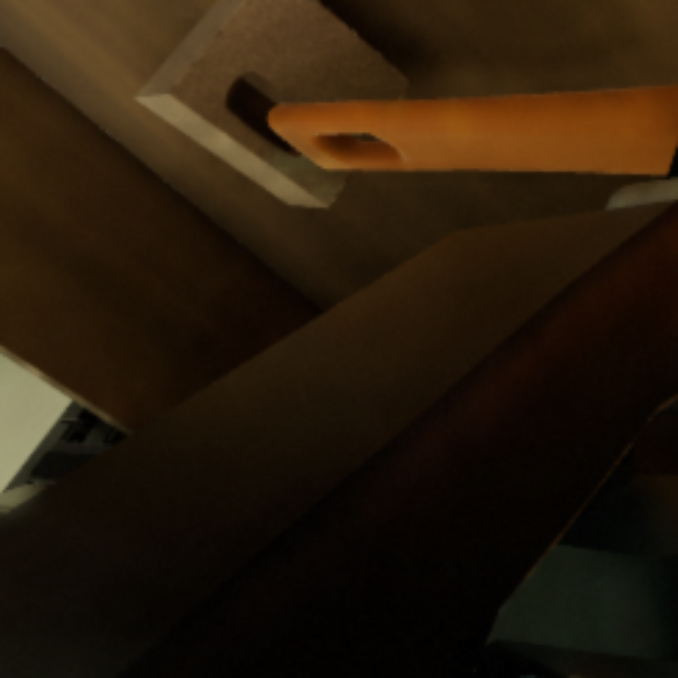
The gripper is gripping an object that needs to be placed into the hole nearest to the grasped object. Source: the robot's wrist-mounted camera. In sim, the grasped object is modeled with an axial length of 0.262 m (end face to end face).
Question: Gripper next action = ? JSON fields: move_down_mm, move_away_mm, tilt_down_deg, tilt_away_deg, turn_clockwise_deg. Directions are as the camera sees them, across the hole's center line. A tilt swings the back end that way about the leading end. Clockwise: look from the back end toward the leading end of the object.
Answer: {"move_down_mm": -6.1, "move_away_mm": 5.0, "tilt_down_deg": -1, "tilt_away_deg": -4, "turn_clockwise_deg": 0}
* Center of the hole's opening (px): (274, 115)
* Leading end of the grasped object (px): (300, 138)
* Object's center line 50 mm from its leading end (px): (423, 139)
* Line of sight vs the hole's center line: 24°
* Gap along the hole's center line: 26.4 mm
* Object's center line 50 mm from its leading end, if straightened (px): (410, 135)
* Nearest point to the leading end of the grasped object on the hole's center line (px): (319, 112)
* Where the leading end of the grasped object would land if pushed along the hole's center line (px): (255, 139)
